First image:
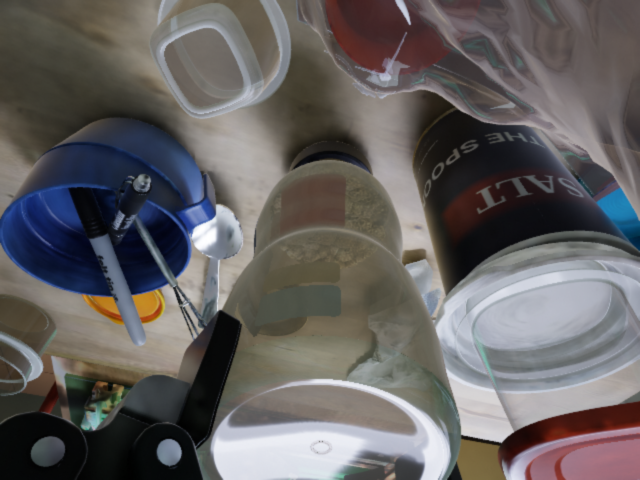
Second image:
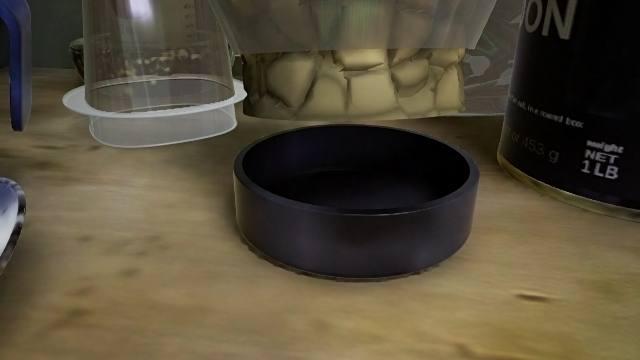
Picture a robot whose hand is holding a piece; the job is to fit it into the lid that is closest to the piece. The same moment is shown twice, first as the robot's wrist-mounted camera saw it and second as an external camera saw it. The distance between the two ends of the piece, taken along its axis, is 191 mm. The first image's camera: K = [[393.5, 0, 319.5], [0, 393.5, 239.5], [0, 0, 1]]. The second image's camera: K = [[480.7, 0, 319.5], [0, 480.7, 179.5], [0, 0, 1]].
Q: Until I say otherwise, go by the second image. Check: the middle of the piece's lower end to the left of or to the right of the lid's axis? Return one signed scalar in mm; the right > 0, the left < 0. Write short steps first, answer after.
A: Leading end at (352,109), lid at (354,159)
Gap along the axis ≈ 12.8 mm
Pushed straight in, it lands at (351,155)
Its miss has a component of 3.6 px to the left
Scale that way ≈ 3.7 px/mm
Offset = 3.6 / 3.7 = 1.0 mm
=> -1.0
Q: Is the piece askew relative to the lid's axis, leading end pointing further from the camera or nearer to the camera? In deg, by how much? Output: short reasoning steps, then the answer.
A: If it were straight, the piece would be seen about 75° from end-on
It's seen about 85° from end-on
Its back end leans 85 - 75 = 10° further from the camera, so its leading end points nearer to the camera
=> Nearer, 10 degrees
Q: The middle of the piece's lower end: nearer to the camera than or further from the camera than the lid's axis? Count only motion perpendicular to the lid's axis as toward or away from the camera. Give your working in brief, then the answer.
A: The second image: leading end at (352,109), lid at (354,159)
The first image: leading end at (329,197), lid at (330,190)
Let g be the gap along the axis, d the offset away from the second image's camera, and s the offset to the right in the second image
s ≈ -1.0 mm
In the second image it looks 12.9 mm out along the axis: 0.93 g + 0.36 d = 12.9
In the first image it looks 4.7 mm out along the axis: 0.54 g - 0.82 d + 0.2 s = 4.7
Solving: g = 12.9 mm, d = 2.5 mm
=> Further
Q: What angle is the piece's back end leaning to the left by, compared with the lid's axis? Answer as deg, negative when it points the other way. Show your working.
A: Leading end at (352,109)
20 mm back along its center line: (352,30)
If it were straight, that would be at (355,30)
The difference has a component of 3.3 px to the left
At about 4.02 px/mm, that's 3.3 / 4.02 = 0.8 mm
Its back end leans asin(0.8 / 20) = 2° that way, so its leading end points to the right
=> 2
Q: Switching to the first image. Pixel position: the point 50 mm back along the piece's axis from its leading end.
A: (329,230)
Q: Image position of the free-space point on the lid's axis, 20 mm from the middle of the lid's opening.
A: (330,206)
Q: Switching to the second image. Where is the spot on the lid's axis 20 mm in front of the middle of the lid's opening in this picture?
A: (357,84)
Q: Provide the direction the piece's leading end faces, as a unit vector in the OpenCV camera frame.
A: [0.02, 0.97, 0.23]
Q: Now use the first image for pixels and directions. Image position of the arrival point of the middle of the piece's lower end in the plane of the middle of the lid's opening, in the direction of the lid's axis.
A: (330,187)
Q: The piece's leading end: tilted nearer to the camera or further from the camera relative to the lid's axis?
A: Further
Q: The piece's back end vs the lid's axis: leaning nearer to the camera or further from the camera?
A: Nearer
